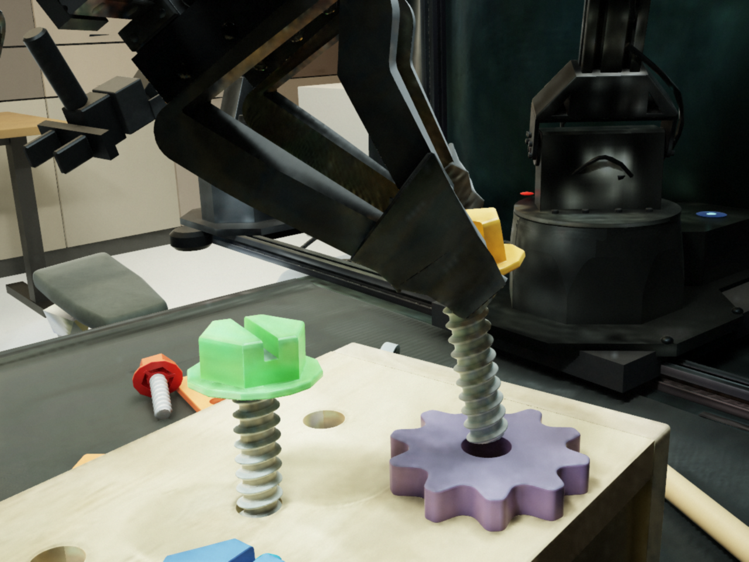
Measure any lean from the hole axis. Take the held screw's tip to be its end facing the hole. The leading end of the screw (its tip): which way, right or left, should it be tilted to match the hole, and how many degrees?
Left, 9°
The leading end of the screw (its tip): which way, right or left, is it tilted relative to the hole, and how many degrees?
Right, 9°
